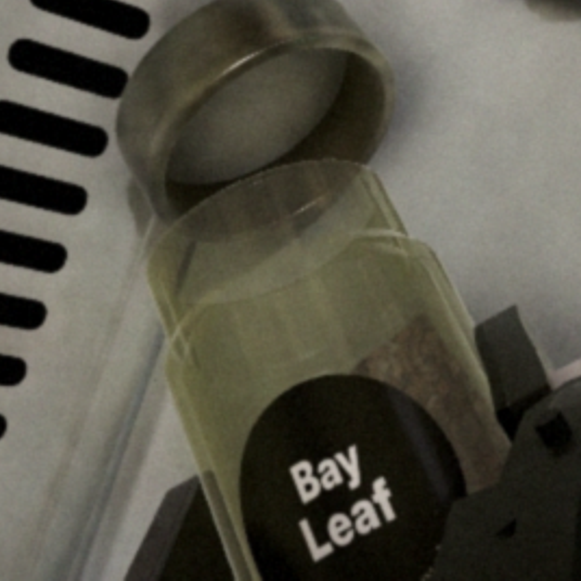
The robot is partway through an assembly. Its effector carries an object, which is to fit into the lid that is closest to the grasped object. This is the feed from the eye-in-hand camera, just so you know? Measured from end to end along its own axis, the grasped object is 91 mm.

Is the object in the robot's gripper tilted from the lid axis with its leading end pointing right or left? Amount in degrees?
right, 8 deg

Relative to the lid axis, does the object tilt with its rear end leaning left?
yes

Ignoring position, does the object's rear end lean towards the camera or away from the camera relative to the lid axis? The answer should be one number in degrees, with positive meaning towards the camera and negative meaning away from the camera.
-4

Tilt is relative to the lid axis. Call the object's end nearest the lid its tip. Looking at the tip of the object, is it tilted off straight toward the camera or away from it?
Toward

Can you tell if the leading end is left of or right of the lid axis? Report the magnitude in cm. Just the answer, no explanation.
left, 0.92 cm

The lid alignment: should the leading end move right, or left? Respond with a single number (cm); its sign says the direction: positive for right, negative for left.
+0.92

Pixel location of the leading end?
[268, 238]

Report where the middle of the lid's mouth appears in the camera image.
[280, 147]

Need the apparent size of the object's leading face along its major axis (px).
256 px

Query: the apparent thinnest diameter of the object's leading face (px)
118 px

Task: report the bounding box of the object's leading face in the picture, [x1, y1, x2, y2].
[145, 157, 384, 308]

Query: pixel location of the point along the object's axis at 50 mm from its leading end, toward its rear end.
[409, 555]

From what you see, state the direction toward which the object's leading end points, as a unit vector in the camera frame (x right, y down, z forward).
[-0.41, -0.78, 0.48]

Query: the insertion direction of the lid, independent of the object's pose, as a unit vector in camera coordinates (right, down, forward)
[-0.52, -0.67, 0.53]

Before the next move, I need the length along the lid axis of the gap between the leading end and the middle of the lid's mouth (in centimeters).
1.24 cm

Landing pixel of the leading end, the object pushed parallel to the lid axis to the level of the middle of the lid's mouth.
[232, 182]
